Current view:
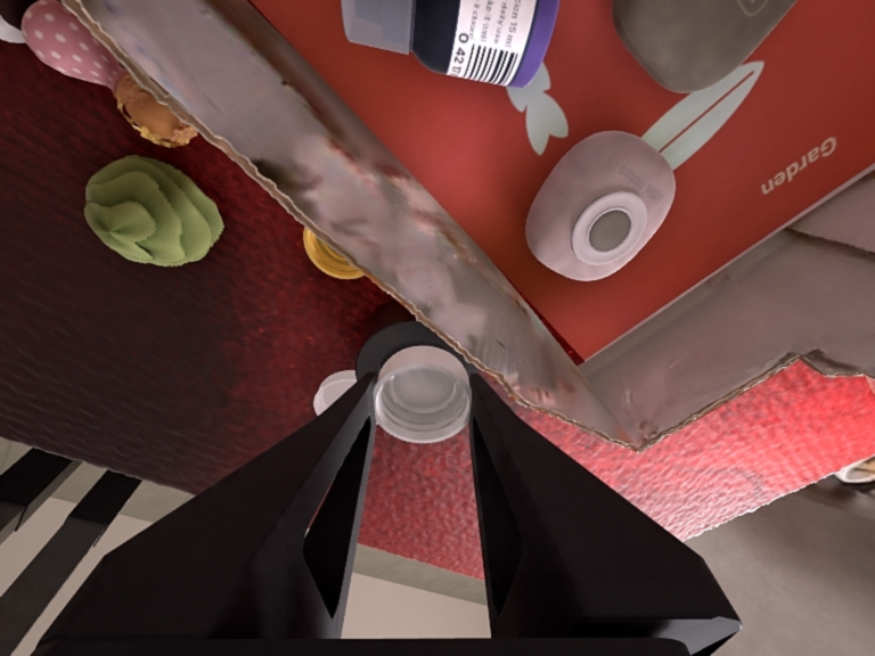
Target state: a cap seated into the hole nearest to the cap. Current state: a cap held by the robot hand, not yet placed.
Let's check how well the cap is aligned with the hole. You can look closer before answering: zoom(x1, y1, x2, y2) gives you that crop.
zoom(300, 190, 610, 500)
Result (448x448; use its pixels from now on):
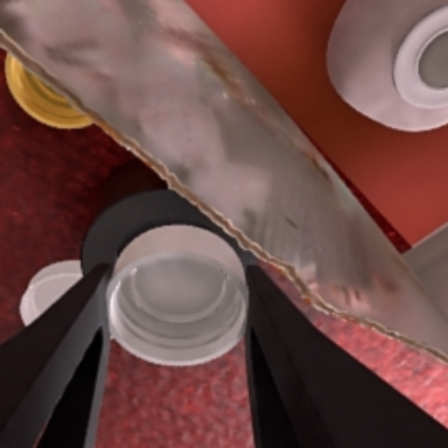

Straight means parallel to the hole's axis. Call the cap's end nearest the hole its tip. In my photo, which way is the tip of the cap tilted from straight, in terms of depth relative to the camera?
Away from the camera

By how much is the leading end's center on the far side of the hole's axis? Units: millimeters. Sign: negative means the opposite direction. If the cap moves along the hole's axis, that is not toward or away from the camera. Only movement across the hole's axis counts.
-22

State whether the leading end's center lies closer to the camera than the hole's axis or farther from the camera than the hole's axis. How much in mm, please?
closer, 22 mm

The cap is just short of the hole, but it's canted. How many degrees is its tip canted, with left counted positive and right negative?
-4°

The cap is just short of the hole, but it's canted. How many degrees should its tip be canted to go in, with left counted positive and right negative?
+4°

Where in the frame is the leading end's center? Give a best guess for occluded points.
(179, 277)

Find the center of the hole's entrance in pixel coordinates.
(171, 263)

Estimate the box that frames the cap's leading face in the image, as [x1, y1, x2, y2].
[115, 222, 242, 324]

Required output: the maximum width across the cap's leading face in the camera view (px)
127 px

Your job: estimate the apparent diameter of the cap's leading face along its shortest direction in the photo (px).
102 px

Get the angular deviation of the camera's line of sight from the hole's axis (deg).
40°

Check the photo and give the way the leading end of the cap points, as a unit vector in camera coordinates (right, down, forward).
[-0.01, -0.46, 0.89]

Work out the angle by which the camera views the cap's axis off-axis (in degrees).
37°

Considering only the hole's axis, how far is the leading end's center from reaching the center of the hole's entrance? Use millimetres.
32 mm

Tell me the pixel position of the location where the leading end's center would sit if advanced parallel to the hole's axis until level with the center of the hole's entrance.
(174, 209)

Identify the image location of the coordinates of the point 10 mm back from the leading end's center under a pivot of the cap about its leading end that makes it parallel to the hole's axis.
(181, 305)

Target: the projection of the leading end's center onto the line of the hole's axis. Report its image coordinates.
(175, 336)
